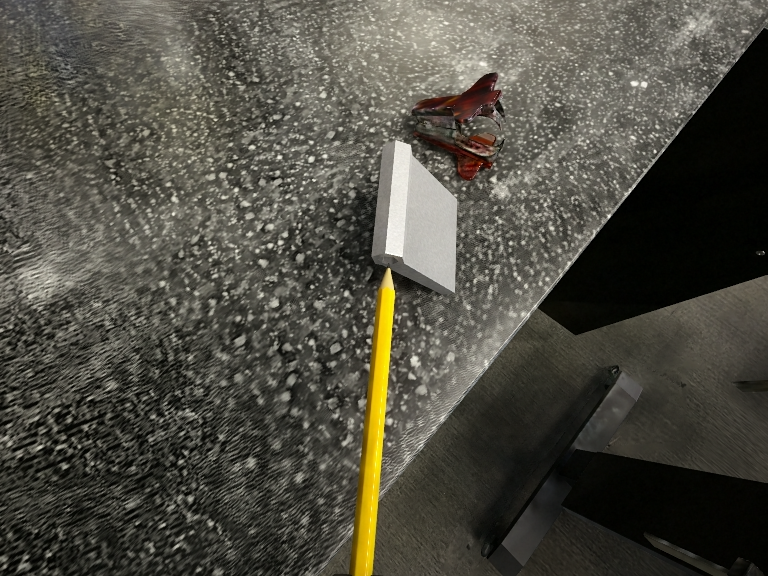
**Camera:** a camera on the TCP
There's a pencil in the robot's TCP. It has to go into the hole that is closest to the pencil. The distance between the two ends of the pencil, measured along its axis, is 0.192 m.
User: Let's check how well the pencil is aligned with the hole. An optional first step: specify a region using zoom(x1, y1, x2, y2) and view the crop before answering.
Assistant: zoom(330, 240, 430, 340)
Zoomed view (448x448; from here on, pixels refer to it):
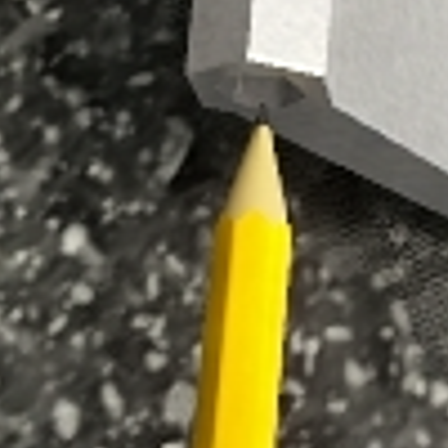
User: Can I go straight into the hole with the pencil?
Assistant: Not yet. Tilt the pencil's rear end 5° away from the camera, pivoting on its leading end. Move the pencil 1.7 mm toward the camera. Then slide it straight in.
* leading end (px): [264, 102]
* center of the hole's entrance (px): [260, 91]
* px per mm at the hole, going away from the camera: 3.9
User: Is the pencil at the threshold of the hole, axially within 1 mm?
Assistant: yes
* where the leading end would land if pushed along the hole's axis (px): [264, 98]
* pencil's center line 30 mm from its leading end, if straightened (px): [238, 397]
